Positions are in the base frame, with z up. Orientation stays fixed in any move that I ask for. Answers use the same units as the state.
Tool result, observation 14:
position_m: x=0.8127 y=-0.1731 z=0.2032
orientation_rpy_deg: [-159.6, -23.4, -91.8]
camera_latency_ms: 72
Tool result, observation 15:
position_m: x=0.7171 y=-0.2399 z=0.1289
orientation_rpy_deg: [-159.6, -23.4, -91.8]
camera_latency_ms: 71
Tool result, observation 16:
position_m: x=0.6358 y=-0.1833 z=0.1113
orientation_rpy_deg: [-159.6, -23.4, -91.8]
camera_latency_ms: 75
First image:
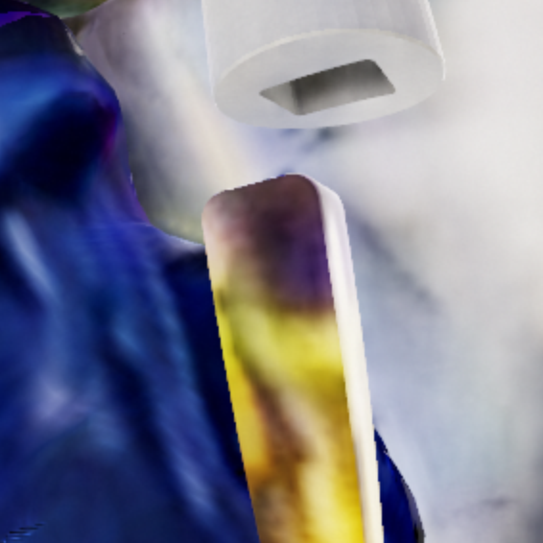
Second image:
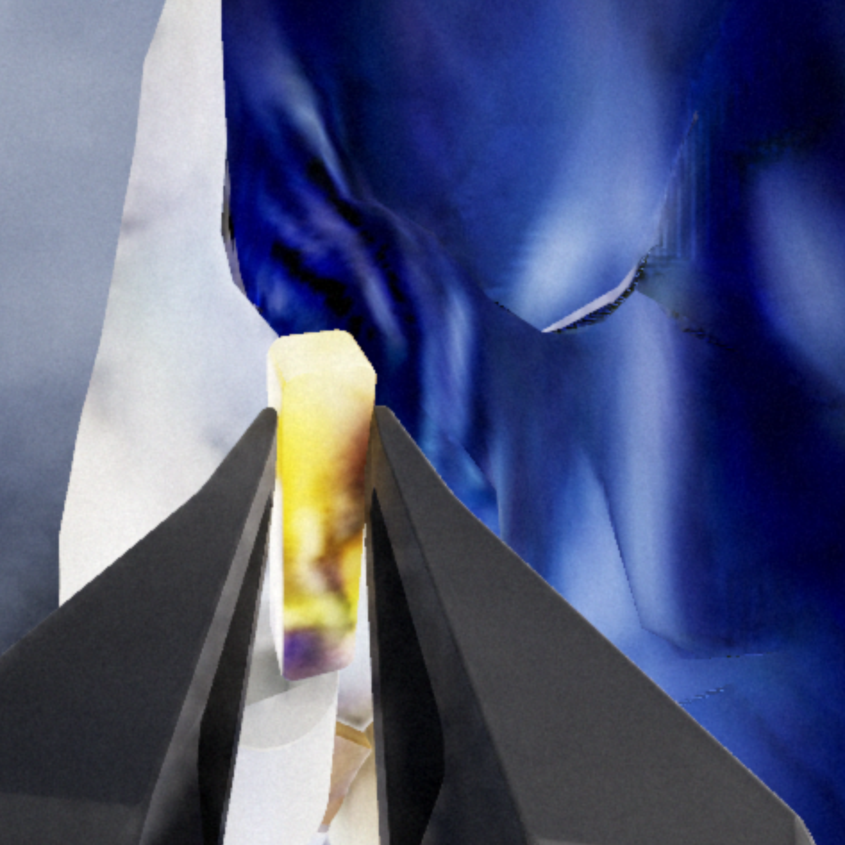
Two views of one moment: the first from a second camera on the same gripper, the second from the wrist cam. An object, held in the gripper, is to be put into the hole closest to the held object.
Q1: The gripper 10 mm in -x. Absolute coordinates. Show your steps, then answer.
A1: Now at x=0.6358 y=-0.1833 z=0.1113
Move by x=-0.0100 y=0.0000 z=0.0000
x: 0.6358 - 0.0100 = 0.6258
y: -0.1833 + 0.0000 = -0.1833
z: 0.1113 + 0.0000 = 0.1113
Answer: x=0.6258 y=-0.1833 z=0.1113
